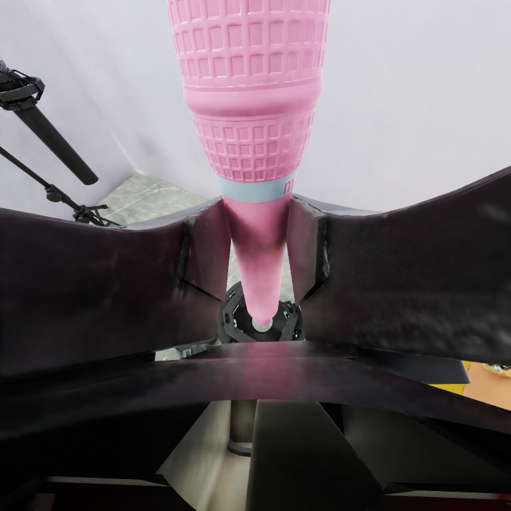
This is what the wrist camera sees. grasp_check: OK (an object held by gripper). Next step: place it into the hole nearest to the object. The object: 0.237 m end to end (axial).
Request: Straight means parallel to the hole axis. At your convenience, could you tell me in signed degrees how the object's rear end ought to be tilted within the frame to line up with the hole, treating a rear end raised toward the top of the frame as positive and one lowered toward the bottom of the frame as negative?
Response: -14°
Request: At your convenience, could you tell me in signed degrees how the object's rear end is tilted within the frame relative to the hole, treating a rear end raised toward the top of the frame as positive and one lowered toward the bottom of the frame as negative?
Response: +14°
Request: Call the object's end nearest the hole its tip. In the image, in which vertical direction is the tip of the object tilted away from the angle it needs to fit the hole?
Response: Down
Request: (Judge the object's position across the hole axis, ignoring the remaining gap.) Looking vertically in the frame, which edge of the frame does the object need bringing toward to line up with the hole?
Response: The top edge
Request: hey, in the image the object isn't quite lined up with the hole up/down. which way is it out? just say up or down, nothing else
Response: down
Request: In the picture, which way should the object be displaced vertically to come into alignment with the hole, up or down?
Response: Up
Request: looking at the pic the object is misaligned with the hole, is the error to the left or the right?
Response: to the right
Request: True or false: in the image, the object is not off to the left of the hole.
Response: True
